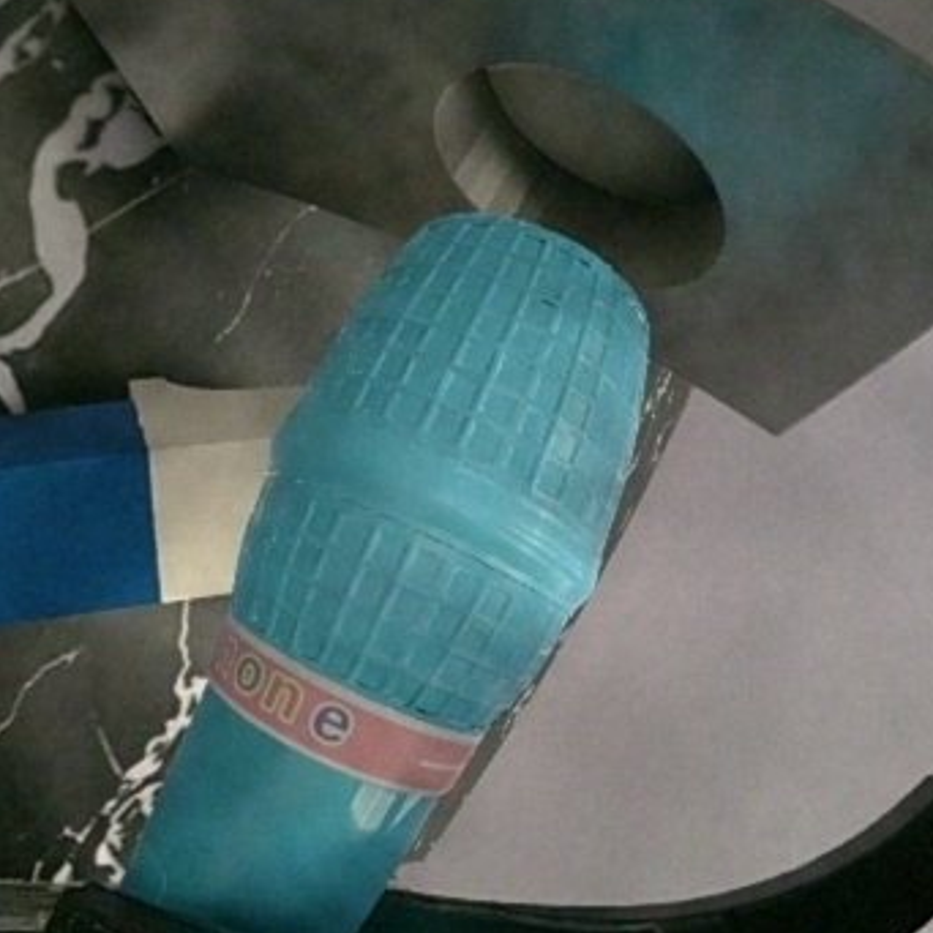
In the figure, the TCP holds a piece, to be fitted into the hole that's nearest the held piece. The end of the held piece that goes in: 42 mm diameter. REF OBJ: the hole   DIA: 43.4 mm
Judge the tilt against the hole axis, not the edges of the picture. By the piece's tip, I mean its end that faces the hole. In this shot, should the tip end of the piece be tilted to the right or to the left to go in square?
It should be tilted to the right.

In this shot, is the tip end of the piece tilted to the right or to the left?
It's tilted to the left.

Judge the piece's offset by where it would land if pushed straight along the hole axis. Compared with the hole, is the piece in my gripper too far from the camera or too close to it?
It's too far from the camera.
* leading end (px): (534, 281)
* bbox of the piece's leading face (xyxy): [423, 204, 649, 347]
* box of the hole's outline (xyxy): [433, 63, 725, 288]
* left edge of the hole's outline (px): (433, 116)
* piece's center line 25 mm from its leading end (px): (468, 434)
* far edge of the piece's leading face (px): (510, 322)
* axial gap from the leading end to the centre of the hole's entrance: 12.5 mm
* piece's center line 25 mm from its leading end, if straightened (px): (453, 426)
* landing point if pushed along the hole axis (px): (567, 220)
